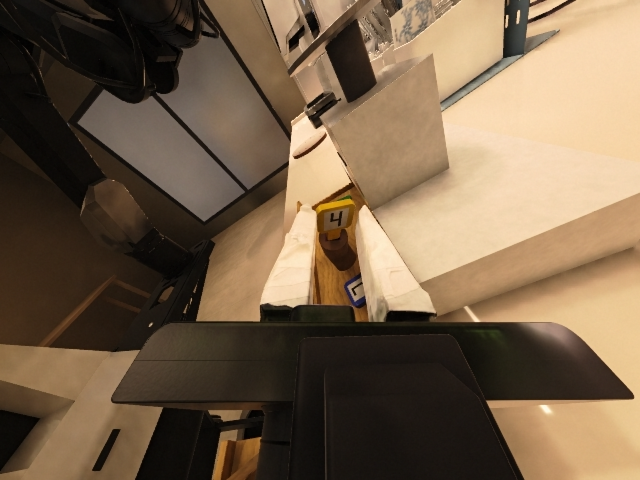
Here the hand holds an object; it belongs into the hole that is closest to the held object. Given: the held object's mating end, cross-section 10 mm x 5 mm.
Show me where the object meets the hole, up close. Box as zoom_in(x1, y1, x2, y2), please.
zoom_in(290, 180, 390, 280)
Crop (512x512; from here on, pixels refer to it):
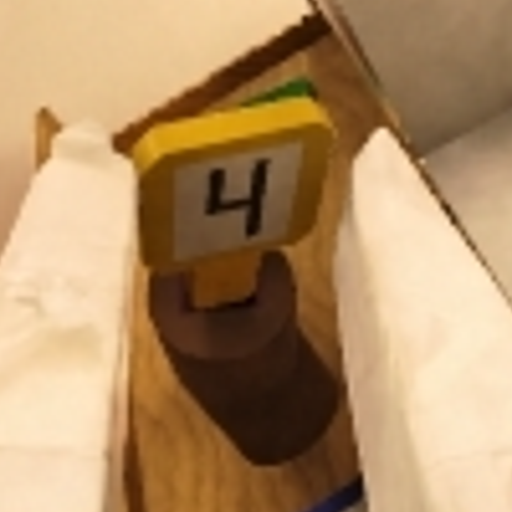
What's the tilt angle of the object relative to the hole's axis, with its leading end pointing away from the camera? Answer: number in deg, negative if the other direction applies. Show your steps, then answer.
Leading end at [218, 297]
30 mm back along its center line: [231, 171]
If it were straight, that would be at [197, 207]
The difference has a component of 30.9 px farther from the camera
At about 6.66 px/mm, that's 30.9 / 6.66 = 4.6 mm
Its rear end leans asin(4.6 / 30) = 9° that way, so its leading end points closer to the camera
Answer: -9
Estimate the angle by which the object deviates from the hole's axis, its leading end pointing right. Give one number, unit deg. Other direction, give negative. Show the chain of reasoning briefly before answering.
Leading end at [218, 297]
30 mm back along its center line: [231, 171]
If it were straight, that would be at [197, 207]
The difference has a component of 41.5 px right
At about 7.66 px/mm, that's 41.5 / 7.66 = 5.4 mm
Its rear end leans asin(5.4 / 30) = 10° that way, so its leading end points left
Answer: -10
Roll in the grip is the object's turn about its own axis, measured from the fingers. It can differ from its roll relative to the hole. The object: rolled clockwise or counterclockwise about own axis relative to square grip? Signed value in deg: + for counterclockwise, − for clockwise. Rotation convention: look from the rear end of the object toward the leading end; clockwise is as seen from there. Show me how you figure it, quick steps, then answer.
Across its leading end, its midline runs from [191, 303] to [245, 291]
Square in the fingers, that would run from [190, 297] to [247, 297]
So it's rolled about 16° counterclockwise
Answer: 16
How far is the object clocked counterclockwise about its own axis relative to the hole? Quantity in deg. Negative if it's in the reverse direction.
14
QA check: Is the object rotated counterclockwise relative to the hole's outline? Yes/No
Yes
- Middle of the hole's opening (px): [219, 290]
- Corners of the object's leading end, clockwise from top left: [188, 293], [241, 281], [249, 301], [195, 313]
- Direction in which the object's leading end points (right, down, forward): [0.00, 0.55, 0.84]
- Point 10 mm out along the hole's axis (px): [214, 264]
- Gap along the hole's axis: 2.2 mm
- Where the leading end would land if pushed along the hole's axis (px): [220, 302]
